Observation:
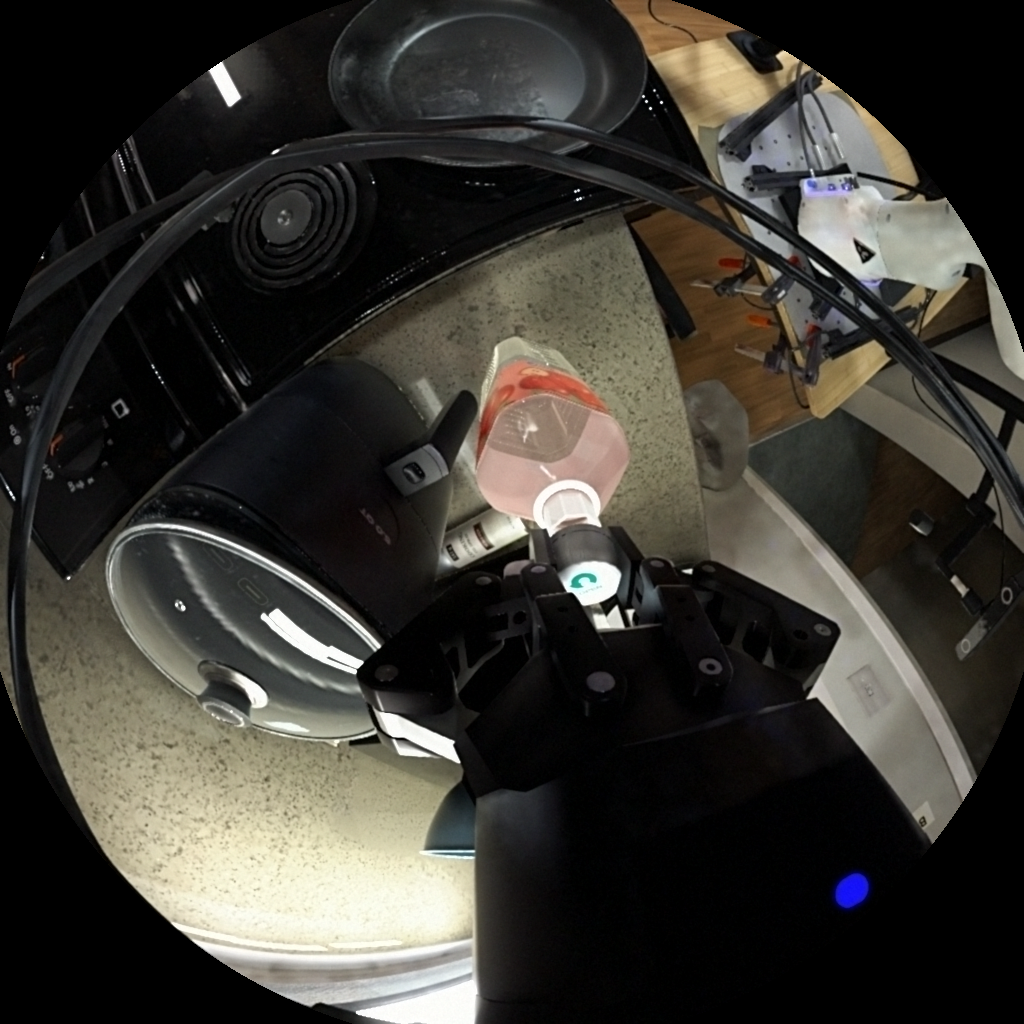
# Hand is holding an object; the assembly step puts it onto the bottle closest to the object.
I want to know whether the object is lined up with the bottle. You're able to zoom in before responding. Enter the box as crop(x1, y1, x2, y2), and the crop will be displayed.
crop(530, 490, 660, 620)
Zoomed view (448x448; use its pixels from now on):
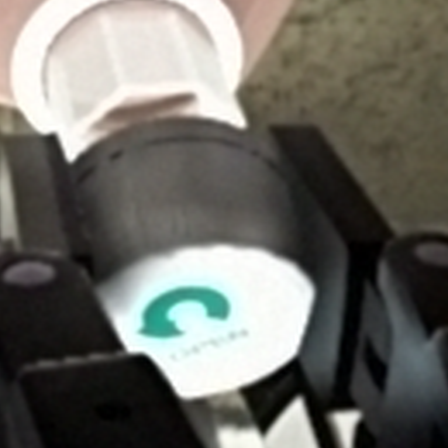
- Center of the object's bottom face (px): [168, 203]
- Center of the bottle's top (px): [154, 159]
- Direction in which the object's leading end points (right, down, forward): [-0.01, -0.65, 0.76]
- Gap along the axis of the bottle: 4 mm
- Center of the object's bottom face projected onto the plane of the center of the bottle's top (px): [162, 185]
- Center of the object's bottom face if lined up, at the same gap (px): [159, 177]
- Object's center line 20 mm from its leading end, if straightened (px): [200, 313]
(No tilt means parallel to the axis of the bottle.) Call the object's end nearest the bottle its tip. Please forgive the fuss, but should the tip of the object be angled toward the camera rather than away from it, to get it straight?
No
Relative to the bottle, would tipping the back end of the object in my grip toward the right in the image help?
Yes
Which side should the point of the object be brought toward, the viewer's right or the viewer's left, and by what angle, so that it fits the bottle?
The viewer's left, 4.1°
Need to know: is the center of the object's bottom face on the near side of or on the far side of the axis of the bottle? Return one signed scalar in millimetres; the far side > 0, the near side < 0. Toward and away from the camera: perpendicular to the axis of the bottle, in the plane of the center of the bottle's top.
5
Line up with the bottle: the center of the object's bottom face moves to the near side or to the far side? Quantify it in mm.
Near side, 5 mm
